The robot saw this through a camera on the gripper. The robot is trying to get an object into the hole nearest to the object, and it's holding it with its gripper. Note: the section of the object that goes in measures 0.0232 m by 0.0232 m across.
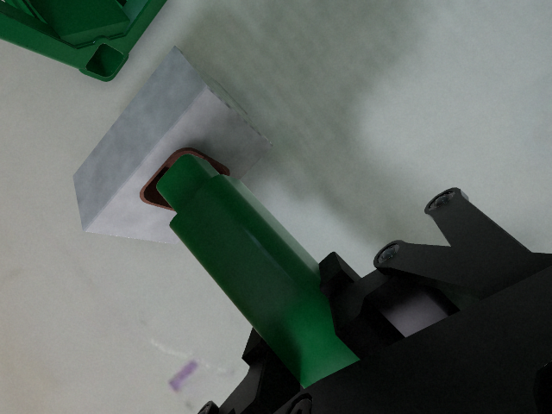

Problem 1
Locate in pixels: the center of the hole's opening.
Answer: (188, 184)
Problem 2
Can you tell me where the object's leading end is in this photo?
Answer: (182, 173)
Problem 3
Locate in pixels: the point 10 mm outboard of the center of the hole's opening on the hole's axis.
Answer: (197, 202)
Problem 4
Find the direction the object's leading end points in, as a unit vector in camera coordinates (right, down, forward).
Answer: [-0.68, -0.71, 0.18]
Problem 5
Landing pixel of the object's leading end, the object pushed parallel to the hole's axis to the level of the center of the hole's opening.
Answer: (177, 163)
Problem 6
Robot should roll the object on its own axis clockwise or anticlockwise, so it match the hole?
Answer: anticlockwise
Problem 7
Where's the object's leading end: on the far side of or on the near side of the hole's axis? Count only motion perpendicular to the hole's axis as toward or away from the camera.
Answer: near side
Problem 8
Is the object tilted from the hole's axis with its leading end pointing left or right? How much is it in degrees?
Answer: 13° left
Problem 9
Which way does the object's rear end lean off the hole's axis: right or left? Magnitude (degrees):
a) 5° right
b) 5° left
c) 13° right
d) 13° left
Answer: c
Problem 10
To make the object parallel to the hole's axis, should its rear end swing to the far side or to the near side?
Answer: near side
